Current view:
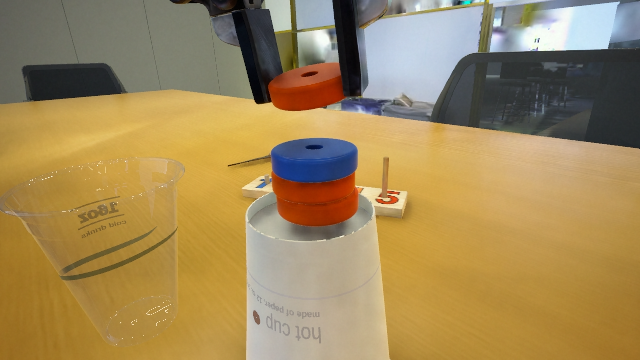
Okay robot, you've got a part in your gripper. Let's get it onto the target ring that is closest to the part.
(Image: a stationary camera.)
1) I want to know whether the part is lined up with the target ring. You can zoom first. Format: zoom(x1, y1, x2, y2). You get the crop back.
zoom(230, 20, 390, 180)
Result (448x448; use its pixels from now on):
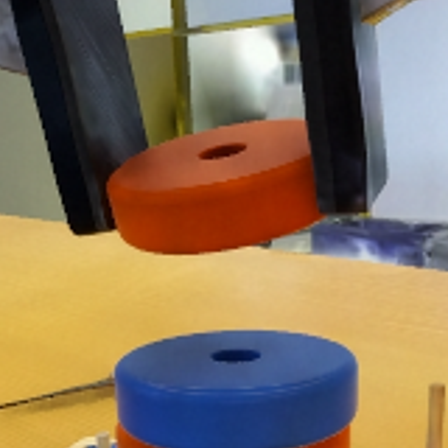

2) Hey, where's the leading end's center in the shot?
(235, 213)

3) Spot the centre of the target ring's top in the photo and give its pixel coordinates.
(235, 355)

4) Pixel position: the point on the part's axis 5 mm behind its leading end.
(228, 182)

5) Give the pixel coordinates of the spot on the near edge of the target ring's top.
(236, 390)

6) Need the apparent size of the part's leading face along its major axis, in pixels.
235 px

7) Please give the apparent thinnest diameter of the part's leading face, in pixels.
70 px

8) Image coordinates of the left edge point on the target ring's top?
(114, 359)

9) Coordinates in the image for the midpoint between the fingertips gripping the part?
(233, 216)

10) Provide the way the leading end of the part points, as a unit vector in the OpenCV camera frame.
[0.19, 0.84, 0.52]

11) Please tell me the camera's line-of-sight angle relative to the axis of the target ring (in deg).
75°

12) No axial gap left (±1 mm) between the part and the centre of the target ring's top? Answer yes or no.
no

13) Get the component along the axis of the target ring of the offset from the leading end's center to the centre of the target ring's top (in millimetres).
19.8 mm

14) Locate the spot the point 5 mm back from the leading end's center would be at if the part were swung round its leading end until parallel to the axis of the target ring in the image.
(233, 180)

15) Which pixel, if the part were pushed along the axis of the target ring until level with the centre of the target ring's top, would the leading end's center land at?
(239, 334)

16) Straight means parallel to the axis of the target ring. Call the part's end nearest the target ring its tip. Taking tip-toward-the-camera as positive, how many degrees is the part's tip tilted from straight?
-11 degrees

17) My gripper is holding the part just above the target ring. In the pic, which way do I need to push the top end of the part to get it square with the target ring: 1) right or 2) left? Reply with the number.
1

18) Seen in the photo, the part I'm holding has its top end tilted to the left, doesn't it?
Yes

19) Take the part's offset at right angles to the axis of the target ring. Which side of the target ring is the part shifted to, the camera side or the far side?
The far side, 13.4 mm.

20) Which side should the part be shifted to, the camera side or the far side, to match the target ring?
The camera side, 13.4 mm.

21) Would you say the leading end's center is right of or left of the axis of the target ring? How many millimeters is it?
right, 0.8 mm
